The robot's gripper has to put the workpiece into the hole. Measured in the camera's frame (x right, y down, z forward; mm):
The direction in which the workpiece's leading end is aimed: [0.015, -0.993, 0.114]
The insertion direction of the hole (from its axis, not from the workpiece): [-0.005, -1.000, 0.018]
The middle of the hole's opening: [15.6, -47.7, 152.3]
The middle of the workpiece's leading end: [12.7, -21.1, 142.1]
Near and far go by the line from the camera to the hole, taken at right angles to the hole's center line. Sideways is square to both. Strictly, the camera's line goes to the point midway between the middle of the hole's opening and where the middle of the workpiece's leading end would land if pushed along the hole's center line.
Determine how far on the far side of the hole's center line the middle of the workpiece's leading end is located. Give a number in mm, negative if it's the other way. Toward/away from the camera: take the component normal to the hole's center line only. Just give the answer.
-10
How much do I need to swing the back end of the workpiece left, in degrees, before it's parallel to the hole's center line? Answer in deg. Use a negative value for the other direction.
-1
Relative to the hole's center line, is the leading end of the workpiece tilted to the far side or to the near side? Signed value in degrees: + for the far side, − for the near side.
6
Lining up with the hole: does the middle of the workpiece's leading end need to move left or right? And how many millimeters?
2 mm right
